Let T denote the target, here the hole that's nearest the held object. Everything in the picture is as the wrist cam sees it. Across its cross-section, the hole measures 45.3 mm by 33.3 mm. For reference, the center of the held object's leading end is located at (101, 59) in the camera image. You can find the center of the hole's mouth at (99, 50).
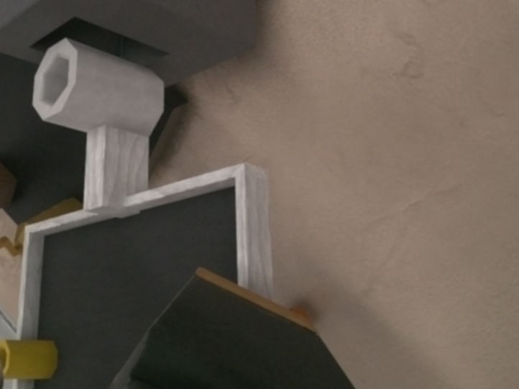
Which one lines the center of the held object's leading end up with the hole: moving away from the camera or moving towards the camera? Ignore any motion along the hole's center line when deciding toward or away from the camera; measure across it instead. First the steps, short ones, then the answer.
Leading end at (101, 59), hole at (99, 50)
Gap along the axis ≈ 1.7 mm
Pushed straight in, it lands at (101, 55)
Its miss has a component of 5.1 px away from the camera
Scale that way ≈ 1.08 px/mm
Offset = 5.1 / 1.08 = 4.7 mm
So: Towards
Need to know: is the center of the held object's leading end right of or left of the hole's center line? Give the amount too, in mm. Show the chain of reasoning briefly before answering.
Leading end at (101, 59), hole at (99, 50)
Gap along the axis ≈ 1.7 mm
Pushed straight in, it lands at (101, 55)
Its miss has a component of 1.7 px right
Scale that way ≈ 2.51 px/mm
Offset = 1.7 / 2.51 = 0.7 mm
So: 0.7 mm right
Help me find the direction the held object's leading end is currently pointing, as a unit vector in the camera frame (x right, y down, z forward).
[0.00, -0.95, 0.33]
